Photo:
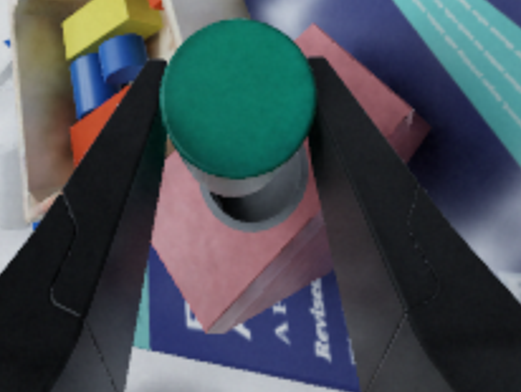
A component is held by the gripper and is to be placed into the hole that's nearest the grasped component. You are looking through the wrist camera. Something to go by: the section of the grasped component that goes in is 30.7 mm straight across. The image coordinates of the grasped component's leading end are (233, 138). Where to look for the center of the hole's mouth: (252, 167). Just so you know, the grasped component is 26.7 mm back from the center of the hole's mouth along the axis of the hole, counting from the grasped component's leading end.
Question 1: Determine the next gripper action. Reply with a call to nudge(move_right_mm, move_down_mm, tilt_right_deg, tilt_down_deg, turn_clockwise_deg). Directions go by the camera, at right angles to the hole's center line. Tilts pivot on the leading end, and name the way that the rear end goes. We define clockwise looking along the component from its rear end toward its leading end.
nudge(0.6, 1.7, -12, -7, 0)
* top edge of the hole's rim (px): (251, 118)
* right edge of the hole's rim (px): (300, 164)
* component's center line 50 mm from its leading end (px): (233, 96)
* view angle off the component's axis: 9°
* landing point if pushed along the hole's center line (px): (250, 161)
